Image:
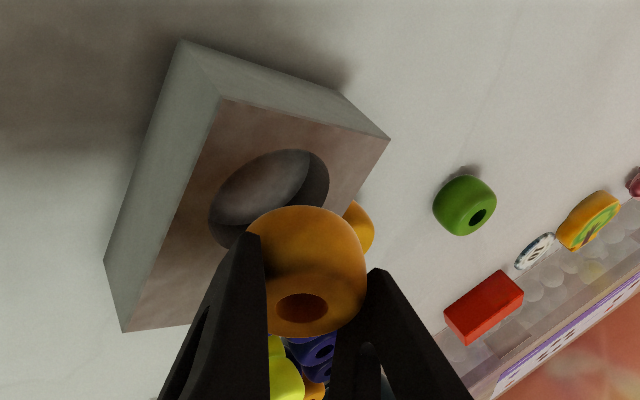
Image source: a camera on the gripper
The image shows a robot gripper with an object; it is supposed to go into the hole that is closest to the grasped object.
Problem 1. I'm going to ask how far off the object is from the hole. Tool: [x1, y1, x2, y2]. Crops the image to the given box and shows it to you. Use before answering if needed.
[110, 20, 390, 300]
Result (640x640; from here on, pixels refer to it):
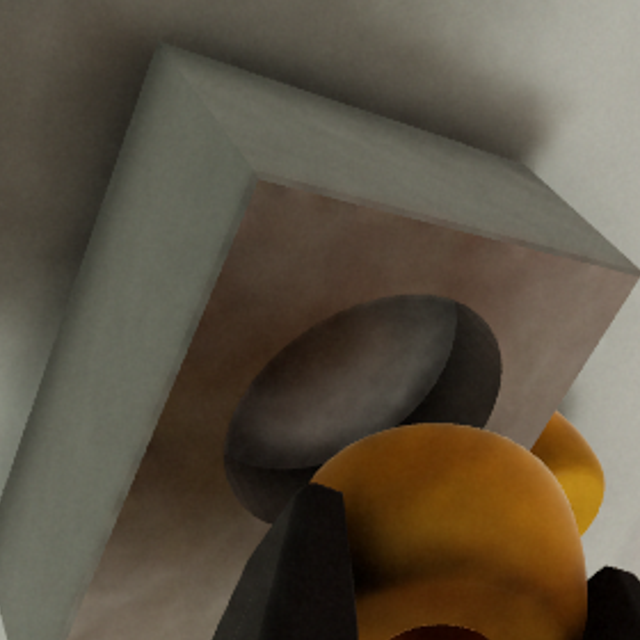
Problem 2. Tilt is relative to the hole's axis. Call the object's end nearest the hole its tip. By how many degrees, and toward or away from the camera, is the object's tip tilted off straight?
12 degrees, away from the camera.
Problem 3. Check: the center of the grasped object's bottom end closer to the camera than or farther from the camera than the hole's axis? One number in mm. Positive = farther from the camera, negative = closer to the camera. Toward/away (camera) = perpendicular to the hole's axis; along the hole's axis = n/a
-0.2
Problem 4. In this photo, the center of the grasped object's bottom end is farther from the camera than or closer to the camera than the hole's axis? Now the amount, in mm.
closer, 0.2 mm
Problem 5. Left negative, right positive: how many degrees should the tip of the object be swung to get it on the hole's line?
-24°
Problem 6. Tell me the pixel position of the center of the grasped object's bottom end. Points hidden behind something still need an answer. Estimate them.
(432, 504)
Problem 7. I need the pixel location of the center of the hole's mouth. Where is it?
(371, 421)
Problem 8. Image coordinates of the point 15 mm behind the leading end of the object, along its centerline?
(436, 628)
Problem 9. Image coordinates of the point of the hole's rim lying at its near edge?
(308, 328)
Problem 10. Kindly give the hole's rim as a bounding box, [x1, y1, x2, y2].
[223, 294, 501, 530]
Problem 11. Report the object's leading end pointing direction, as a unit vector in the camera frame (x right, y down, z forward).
[-0.06, -0.68, 0.73]
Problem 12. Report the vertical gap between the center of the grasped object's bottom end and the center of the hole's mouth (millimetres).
14.0 mm
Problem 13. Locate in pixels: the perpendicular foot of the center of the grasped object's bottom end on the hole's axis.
(429, 507)
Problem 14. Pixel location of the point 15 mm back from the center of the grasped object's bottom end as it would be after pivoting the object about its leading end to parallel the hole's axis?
(507, 614)
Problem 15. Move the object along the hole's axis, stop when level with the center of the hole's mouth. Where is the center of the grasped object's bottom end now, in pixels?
(373, 418)
